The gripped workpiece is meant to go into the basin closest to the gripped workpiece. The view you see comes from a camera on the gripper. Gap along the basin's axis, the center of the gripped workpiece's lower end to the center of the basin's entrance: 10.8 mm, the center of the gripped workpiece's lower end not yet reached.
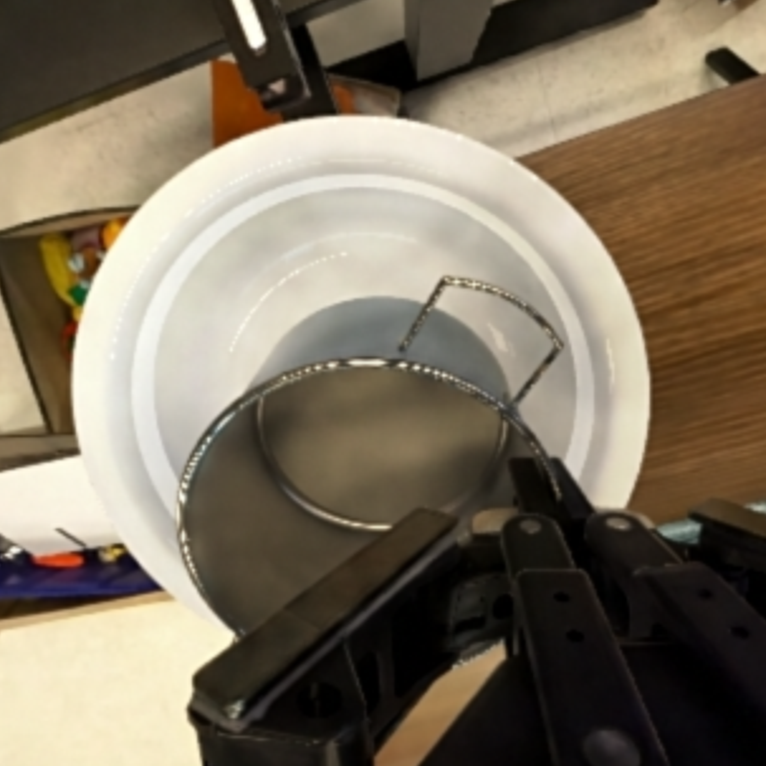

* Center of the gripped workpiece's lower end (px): (382, 423)
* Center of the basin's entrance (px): (359, 421)
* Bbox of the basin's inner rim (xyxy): [89, 131, 628, 644]
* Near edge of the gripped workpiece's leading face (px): (404, 297)
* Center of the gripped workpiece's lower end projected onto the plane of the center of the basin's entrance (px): (383, 413)
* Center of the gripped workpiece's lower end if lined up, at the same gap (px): (357, 432)
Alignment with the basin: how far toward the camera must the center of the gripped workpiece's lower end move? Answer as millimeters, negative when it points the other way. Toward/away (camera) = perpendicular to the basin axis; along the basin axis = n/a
-4.9
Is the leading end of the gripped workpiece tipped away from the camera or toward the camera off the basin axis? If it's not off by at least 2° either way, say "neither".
Toward
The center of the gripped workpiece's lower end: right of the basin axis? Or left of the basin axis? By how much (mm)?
Right, 8.0 mm
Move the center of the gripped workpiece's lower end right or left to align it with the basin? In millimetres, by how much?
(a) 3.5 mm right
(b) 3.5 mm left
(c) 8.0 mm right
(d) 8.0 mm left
d
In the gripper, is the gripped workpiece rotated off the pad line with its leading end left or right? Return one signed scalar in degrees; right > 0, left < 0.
1
